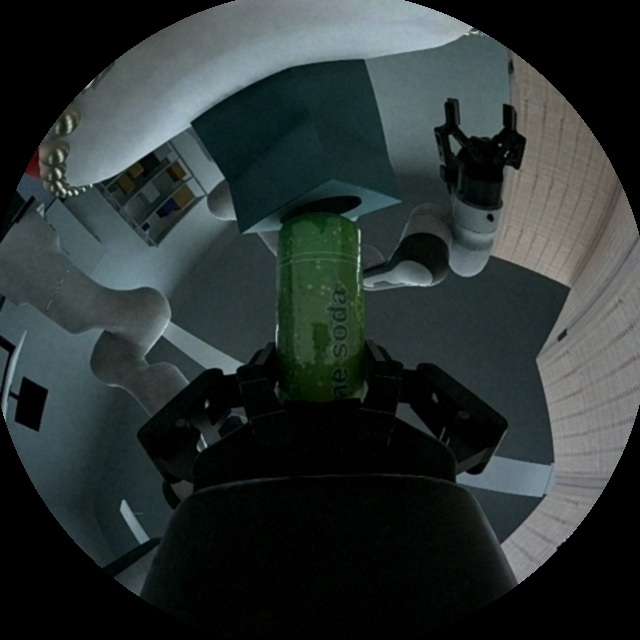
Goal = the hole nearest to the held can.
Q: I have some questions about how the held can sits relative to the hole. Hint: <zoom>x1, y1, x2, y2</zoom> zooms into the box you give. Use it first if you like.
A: <zoom>160, 160, 500, 500</zoom>
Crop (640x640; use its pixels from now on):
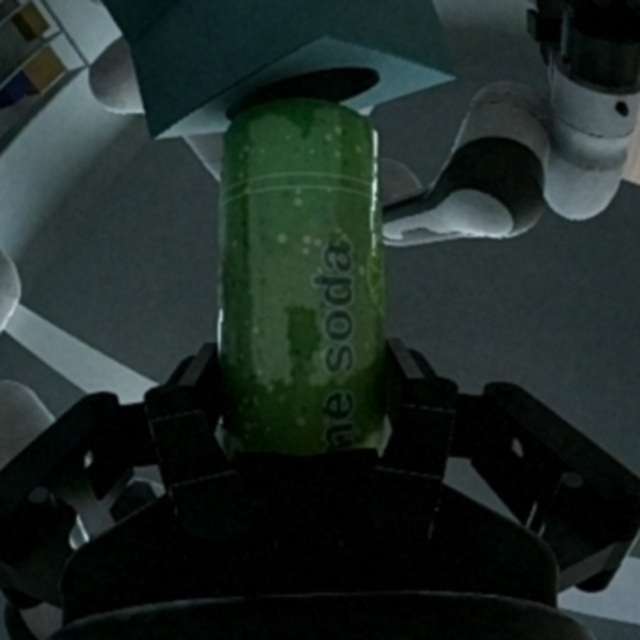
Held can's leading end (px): (299, 128)
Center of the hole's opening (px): (303, 97)
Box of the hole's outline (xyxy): [225, 66, 381, 122]
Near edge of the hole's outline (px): (298, 74)
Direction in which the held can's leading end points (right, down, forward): [-0.01, -1.00, 0.05]
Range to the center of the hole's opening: 16.8 cm
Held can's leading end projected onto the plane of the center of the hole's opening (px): (290, 97)

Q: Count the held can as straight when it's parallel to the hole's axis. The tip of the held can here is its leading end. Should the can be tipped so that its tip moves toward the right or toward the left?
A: Its tip should move toward the left.

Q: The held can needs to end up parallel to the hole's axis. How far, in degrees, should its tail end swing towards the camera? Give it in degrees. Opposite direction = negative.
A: -17.0

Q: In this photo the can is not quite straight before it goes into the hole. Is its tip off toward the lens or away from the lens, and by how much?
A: Away from the lens, 17.0°

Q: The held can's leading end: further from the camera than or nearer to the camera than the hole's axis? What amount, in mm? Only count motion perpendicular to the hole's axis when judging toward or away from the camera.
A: Unclear from this view: somewhere between 10.0 mm nearer and 4.0 mm further. A closer look or another angle would help.
